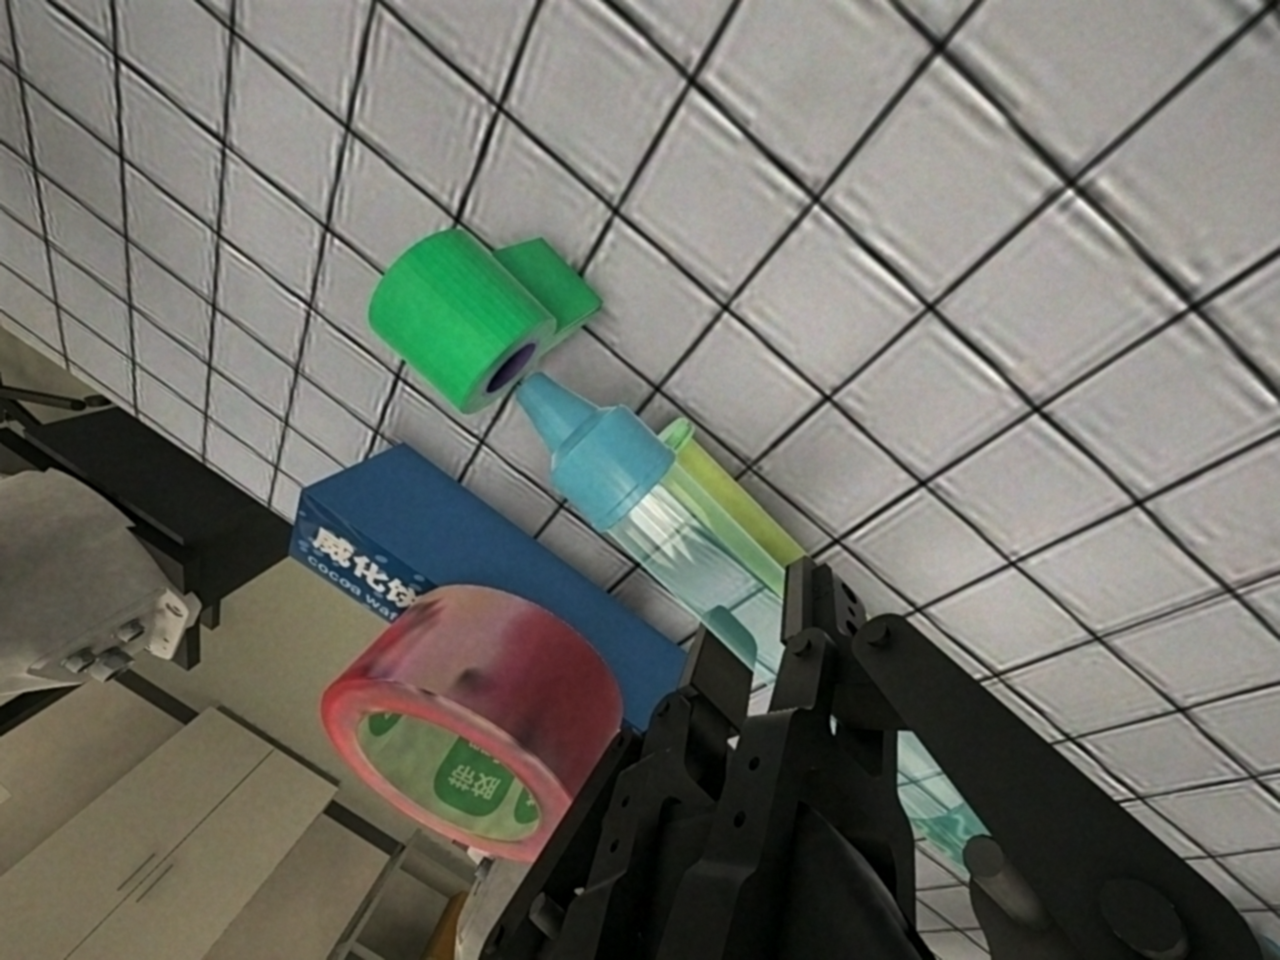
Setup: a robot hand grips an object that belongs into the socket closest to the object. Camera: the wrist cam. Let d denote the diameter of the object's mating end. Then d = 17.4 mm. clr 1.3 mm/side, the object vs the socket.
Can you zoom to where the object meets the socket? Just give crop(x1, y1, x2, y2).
crop(450, 290, 660, 500)
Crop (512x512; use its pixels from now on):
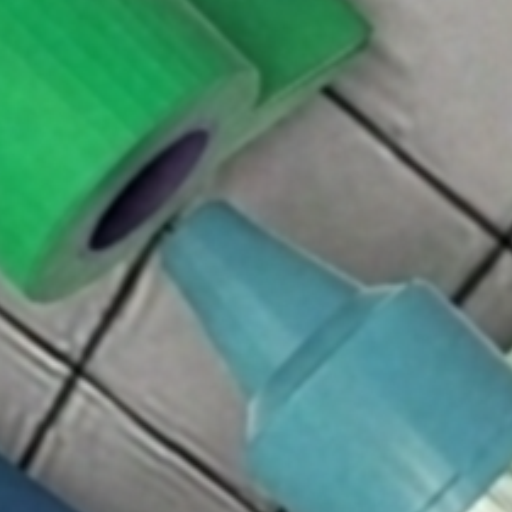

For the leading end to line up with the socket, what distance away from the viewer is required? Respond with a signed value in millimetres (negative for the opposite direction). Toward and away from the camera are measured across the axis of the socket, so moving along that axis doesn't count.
-4.1

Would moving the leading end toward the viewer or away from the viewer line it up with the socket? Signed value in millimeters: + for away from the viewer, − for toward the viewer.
-4.1

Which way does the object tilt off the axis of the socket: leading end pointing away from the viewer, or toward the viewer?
away

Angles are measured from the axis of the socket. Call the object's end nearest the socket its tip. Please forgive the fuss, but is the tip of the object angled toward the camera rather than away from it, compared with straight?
No
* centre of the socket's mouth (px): (149, 191)
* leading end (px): (188, 229)
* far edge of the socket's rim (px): (163, 204)
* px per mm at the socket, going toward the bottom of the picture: 8.3

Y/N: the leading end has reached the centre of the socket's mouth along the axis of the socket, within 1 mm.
no
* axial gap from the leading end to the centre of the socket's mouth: 5.5 mm
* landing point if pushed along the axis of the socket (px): (155, 196)
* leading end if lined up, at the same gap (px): (184, 224)
